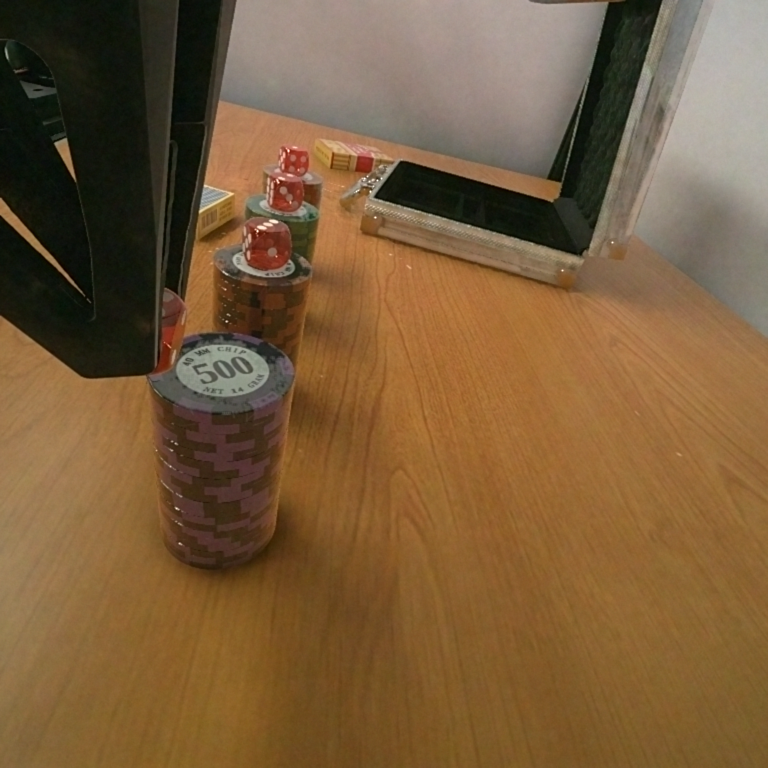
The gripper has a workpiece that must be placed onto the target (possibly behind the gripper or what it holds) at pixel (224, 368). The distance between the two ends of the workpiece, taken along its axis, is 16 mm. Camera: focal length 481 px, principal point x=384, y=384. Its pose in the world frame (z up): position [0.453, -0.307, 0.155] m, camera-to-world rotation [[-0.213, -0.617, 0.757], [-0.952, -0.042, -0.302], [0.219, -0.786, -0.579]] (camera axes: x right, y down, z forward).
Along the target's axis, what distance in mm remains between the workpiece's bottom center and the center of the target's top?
11.7 mm

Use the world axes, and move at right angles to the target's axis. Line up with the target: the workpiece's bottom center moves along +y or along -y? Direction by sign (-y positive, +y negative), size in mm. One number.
18.7

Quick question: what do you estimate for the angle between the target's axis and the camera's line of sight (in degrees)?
54°

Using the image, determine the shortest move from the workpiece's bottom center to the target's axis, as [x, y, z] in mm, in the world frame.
[12.4, -18.7, 0.0]

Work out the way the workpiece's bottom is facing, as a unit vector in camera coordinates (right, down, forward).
[-0.33, 0.76, 0.56]

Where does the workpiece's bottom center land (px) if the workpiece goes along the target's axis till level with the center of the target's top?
x=144, y=393

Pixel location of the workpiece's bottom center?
x=141, y=356

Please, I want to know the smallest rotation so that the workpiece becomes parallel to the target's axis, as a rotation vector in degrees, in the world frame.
[-6, 2, 0]

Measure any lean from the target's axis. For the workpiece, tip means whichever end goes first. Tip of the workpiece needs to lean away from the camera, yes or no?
No

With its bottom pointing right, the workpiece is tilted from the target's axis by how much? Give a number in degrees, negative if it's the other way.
-6

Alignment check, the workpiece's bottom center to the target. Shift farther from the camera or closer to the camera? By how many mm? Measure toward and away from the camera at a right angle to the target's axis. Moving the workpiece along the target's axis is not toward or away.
Farther, 10.4 mm

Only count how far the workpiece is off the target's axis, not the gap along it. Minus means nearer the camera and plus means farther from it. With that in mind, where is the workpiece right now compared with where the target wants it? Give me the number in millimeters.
-10.4 mm

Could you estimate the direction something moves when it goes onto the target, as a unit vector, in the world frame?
[0.00, 0.00, -1.00]

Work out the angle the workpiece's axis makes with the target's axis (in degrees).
7°
